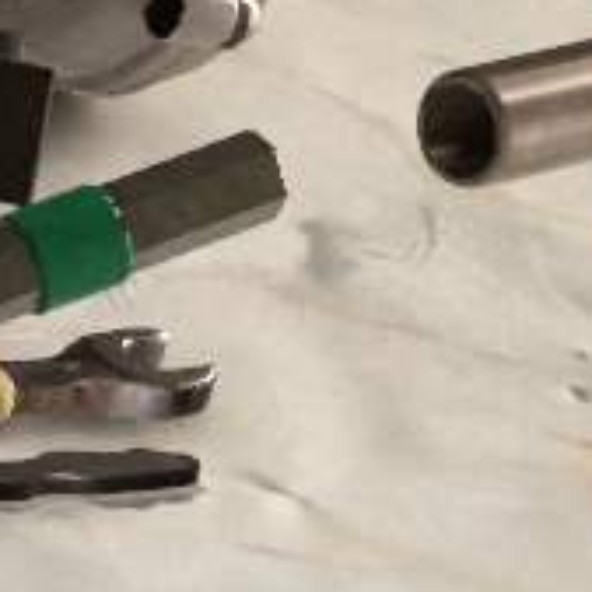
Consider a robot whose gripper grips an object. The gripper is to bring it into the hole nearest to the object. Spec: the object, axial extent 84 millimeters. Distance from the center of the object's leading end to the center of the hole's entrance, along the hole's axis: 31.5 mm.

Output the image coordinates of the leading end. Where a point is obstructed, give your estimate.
(269, 171)
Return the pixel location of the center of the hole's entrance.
(459, 131)
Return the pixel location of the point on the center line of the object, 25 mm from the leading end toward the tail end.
(48, 255)
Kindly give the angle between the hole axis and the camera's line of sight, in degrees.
42°
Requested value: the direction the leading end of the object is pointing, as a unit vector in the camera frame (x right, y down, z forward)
[0.84, -0.33, 0.43]
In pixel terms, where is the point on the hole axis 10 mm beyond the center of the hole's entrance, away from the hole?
(394, 147)
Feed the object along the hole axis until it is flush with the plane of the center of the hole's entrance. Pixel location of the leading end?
(479, 120)
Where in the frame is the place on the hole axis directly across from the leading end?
(248, 182)
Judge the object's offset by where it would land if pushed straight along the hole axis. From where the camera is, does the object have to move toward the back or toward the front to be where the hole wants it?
back
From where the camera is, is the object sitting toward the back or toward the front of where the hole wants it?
front
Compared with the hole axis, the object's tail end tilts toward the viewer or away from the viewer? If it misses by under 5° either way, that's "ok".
Away
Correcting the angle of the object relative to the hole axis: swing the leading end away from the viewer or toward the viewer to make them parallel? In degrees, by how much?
Away, 21°
